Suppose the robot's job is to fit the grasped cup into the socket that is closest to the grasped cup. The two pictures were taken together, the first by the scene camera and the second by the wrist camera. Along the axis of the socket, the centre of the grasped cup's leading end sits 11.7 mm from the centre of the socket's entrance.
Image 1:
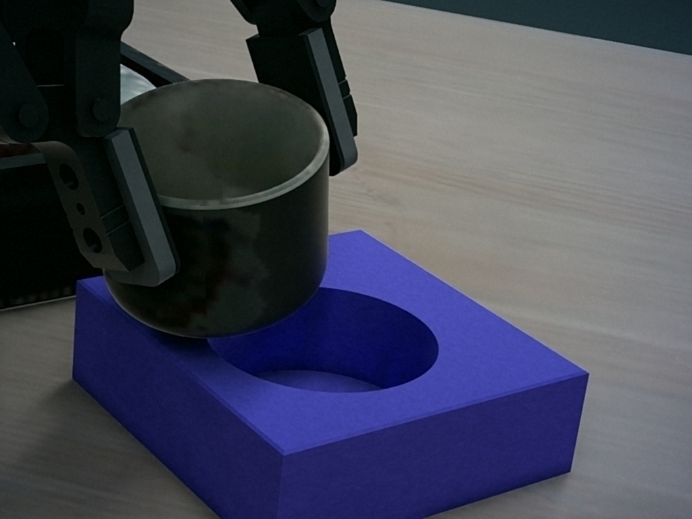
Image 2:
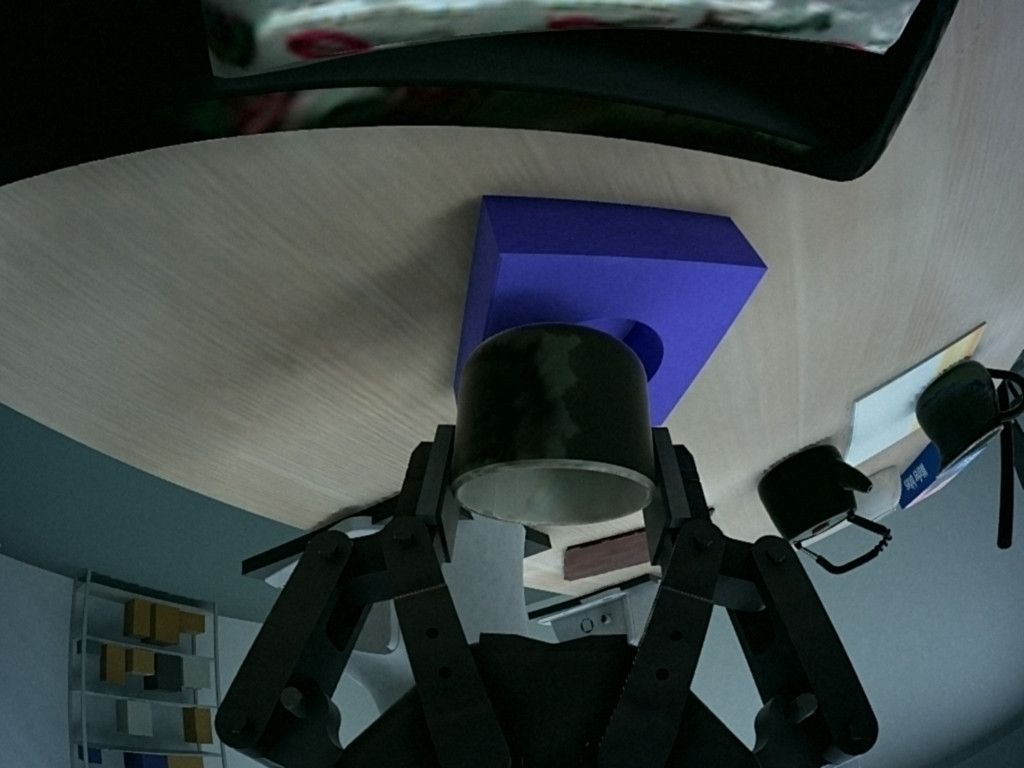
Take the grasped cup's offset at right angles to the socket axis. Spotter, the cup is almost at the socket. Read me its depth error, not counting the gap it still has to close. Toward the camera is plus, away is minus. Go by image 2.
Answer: +27.2 mm

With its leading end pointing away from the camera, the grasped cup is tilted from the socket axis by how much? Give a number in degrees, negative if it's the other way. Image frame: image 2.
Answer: -1

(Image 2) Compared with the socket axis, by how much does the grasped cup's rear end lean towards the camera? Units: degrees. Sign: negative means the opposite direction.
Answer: -1
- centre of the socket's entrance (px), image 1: x=322, y=336
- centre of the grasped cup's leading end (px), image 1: x=216, y=279
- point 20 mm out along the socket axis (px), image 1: x=330, y=266
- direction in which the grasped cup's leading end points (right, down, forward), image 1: [-0.01, 0.80, 0.60]
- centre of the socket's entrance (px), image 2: x=587, y=374
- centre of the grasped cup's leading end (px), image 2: x=553, y=367
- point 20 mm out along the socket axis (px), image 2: x=602, y=418
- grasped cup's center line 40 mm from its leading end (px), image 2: x=552, y=488
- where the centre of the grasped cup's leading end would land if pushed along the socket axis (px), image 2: x=544, y=340
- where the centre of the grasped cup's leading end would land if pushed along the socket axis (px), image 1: x=212, y=319

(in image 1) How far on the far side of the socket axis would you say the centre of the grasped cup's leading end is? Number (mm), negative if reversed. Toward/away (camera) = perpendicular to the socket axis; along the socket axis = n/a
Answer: 3.5

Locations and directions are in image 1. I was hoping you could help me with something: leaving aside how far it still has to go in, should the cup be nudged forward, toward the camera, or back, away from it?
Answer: forward
